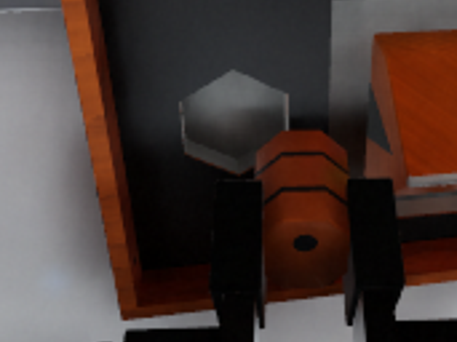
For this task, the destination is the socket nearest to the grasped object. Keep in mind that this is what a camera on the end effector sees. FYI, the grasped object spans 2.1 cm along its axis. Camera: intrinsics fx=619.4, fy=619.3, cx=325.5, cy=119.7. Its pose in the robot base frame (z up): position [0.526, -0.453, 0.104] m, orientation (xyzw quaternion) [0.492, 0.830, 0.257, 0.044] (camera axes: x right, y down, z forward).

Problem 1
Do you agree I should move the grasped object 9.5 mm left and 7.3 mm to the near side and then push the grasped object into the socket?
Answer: No. Tilt the grasped object's rear end 7.8° right and 6.8° to the near side, pivoting on its leading end. Then make that move, and guide it straight in.

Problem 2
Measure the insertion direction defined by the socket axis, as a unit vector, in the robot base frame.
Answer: [0.00, 0.00, -1.00]

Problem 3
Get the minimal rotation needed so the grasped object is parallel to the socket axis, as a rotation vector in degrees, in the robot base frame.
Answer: [-2, -10, 0]

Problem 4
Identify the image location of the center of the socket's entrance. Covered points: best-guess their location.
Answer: [236, 125]

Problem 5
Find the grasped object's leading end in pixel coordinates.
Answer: [301, 163]

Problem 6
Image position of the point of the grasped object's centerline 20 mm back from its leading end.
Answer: [304, 252]

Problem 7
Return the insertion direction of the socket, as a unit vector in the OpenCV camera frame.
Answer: [-0.18, -0.47, 0.86]

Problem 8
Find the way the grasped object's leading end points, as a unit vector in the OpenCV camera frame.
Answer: [-0.06, -0.59, 0.80]

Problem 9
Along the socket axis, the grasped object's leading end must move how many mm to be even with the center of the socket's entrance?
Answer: 4.1 mm

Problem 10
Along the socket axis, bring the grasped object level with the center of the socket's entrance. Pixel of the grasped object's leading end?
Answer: [297, 150]
